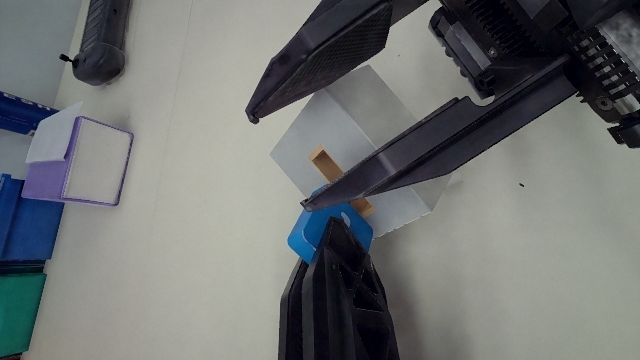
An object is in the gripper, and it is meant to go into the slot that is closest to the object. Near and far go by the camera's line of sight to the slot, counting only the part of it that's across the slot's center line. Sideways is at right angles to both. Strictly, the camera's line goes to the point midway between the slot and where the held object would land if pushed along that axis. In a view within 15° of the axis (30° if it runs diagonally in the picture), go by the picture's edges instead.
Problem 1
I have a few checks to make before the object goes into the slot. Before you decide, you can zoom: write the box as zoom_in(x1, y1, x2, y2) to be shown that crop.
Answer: zoom_in(270, 130, 440, 300)
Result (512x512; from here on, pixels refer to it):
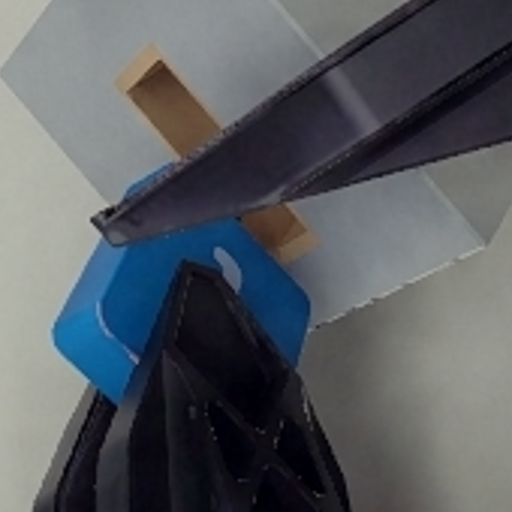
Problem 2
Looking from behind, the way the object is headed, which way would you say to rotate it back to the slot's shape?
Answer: Counterclockwise.
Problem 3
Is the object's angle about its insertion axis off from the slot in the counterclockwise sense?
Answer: No.
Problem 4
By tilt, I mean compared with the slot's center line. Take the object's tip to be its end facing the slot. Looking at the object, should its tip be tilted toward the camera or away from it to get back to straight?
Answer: toward
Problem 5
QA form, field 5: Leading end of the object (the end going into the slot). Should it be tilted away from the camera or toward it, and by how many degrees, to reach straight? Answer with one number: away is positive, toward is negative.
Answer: -5°
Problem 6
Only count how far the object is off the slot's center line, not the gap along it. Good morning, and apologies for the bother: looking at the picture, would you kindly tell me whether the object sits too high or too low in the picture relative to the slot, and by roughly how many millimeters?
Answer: Too low, by 9.6 mm
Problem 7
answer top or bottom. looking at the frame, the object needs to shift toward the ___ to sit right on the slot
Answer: top
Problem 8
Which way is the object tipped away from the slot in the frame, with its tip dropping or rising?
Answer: rising
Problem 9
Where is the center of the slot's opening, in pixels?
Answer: (214, 159)
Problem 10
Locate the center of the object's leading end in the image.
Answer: (224, 240)
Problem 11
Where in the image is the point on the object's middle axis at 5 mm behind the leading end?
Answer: (215, 263)
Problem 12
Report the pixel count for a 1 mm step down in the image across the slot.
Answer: 6.7
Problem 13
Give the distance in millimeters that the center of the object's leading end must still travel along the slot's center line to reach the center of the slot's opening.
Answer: 3.9 mm
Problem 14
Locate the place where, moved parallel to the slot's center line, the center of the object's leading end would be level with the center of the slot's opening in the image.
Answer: (237, 226)
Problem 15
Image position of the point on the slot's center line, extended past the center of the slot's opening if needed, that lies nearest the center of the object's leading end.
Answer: (200, 172)
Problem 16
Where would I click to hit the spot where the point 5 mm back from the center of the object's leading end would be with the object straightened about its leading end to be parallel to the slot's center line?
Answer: (207, 258)
